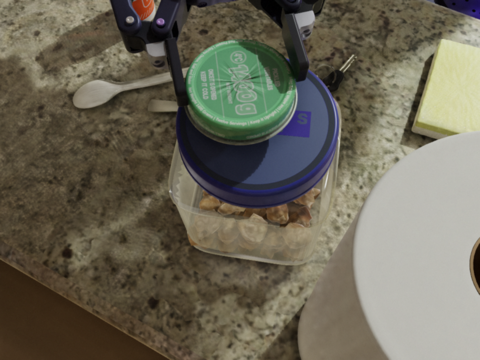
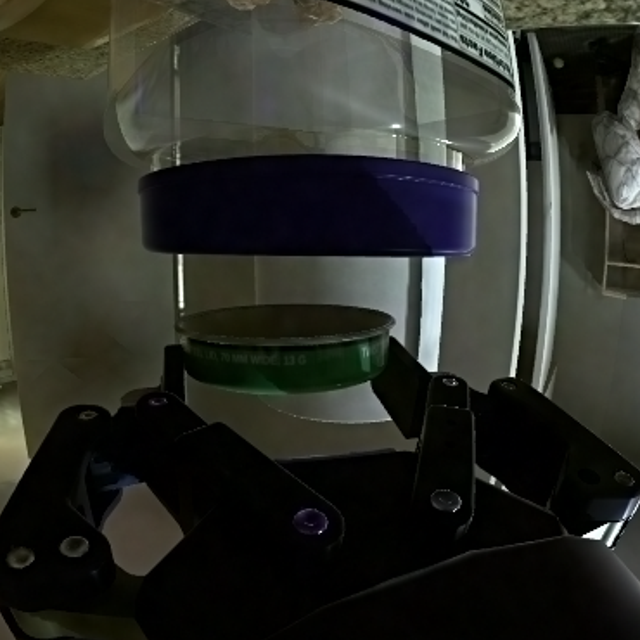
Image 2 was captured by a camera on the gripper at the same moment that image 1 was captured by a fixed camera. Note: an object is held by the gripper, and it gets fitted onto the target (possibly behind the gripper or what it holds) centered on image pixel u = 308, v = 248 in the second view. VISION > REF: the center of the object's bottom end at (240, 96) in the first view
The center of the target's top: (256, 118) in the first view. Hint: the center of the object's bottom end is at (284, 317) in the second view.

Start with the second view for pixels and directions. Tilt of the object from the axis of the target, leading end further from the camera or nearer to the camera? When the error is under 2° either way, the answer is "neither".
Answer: neither

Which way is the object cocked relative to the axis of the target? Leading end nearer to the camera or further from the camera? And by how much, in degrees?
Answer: 1.5° further

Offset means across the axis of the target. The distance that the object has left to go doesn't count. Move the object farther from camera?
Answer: Yes

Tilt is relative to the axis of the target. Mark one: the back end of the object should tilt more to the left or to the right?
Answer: left
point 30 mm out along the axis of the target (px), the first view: (256, 94)
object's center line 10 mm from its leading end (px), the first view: (240, 87)
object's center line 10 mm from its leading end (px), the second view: (285, 346)
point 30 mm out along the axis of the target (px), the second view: (307, 333)
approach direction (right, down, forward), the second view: [-0.02, -0.98, -0.18]
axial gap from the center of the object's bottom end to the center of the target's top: 23 mm
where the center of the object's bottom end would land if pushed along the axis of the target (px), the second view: (284, 249)
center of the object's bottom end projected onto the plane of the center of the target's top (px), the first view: (241, 114)

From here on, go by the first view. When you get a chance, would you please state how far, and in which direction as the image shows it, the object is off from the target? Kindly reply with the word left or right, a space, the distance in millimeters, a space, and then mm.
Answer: left 11 mm

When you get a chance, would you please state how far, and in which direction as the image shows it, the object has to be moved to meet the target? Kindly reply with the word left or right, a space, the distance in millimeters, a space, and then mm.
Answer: right 11 mm
